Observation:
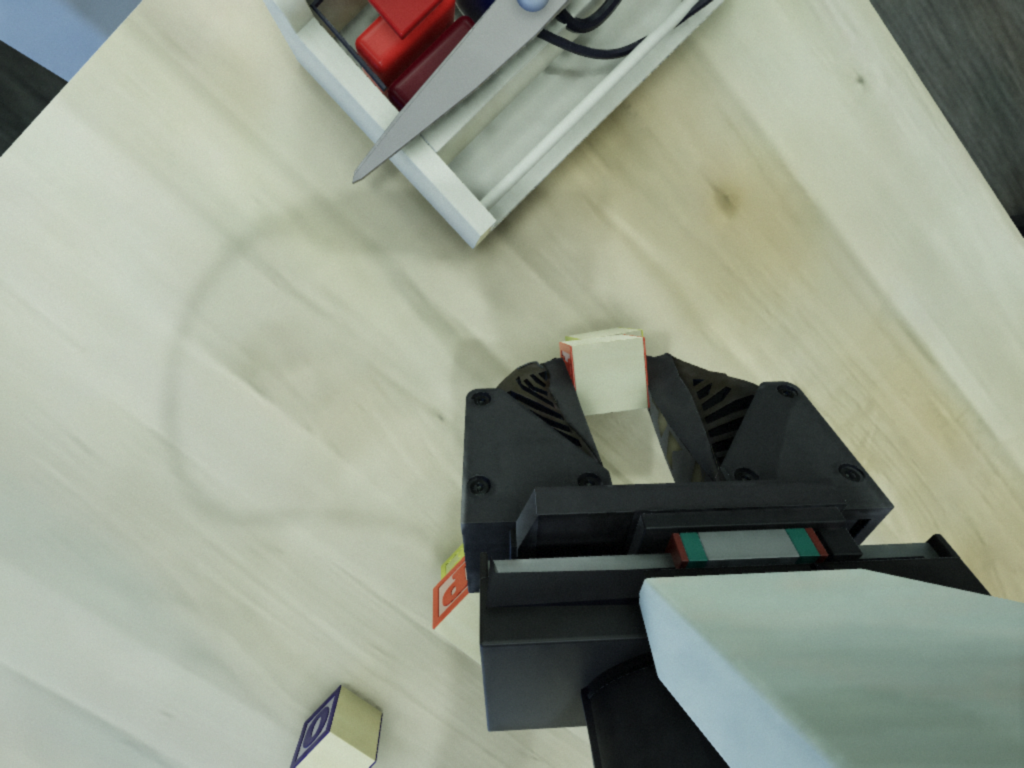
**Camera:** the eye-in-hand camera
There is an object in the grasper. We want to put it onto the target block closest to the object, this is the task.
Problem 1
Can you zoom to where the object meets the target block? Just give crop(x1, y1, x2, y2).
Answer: crop(490, 260, 680, 450)
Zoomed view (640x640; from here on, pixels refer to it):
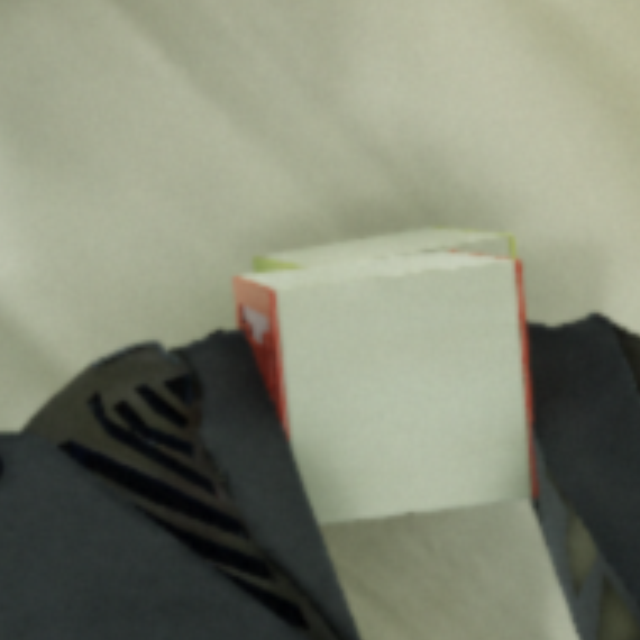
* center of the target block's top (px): [423, 353]
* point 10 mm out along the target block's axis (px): [451, 362]
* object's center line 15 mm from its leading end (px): [377, 381]
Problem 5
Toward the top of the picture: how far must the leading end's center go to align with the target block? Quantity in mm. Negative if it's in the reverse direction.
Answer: 5.1
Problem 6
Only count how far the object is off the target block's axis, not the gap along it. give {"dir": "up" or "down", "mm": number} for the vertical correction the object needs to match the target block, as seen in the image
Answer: {"dir": "up", "mm": 5.1}
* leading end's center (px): [351, 368]
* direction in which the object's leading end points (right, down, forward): [-0.05, -0.14, 0.99]
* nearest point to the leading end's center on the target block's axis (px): [431, 355]
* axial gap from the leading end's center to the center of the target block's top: 2.8 mm
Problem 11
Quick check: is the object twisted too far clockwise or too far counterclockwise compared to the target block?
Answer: clockwise
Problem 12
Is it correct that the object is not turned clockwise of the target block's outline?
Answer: No
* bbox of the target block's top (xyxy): [307, 232, 535, 473]
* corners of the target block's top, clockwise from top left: [307, 267], [515, 232], [535, 435], [332, 473]
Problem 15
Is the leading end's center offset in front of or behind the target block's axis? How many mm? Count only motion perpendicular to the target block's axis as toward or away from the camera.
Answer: in front, 10.4 mm
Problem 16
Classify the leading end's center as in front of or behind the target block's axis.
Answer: in front
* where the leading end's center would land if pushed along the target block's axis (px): [344, 365]
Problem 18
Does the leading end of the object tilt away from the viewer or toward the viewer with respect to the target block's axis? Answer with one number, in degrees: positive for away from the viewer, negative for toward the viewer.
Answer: 6
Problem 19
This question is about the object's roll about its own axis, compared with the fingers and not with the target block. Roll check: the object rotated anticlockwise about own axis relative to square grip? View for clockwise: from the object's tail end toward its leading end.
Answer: yes
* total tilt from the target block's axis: 6 degrees
